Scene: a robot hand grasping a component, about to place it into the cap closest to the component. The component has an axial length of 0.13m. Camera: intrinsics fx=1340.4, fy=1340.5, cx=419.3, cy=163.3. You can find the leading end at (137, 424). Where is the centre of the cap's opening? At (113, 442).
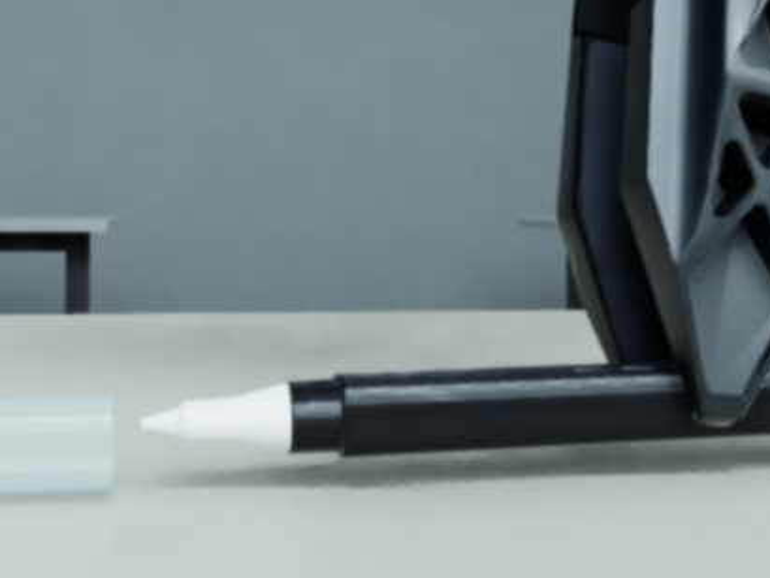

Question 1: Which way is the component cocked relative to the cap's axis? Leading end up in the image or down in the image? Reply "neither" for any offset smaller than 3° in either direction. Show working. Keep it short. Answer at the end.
Leading end at (137, 424)
50 mm back along its center line: (549, 405)
If it were straight, that would be at (552, 415)
The difference has a component of 9.6 px up in the image
At about 8.24 px/mm, that's 9.6 / 8.24 = 1.2 mm
Its rear end leans asin(1.2 / 50) = 1° that way, so its leading end points down in the image
Answer: neither
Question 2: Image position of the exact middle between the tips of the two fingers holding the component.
(694, 428)
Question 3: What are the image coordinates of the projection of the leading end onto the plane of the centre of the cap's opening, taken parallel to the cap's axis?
(113, 425)
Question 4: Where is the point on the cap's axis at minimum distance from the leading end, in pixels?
(136, 442)
